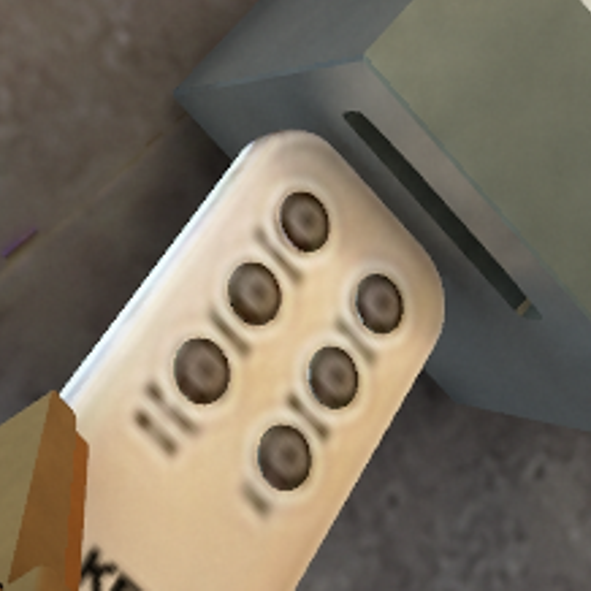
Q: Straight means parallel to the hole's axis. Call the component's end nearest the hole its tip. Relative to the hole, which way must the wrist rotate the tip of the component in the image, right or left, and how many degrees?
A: Right, 6 degrees
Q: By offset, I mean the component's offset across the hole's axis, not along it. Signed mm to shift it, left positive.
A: -8.8 mm
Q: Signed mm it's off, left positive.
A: 8.8 mm
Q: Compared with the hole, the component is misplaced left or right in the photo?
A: Left
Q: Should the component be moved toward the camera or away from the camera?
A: toward the camera
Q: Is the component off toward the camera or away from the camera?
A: away from the camera
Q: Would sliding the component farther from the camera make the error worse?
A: Yes
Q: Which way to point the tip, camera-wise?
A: Toward the camera.
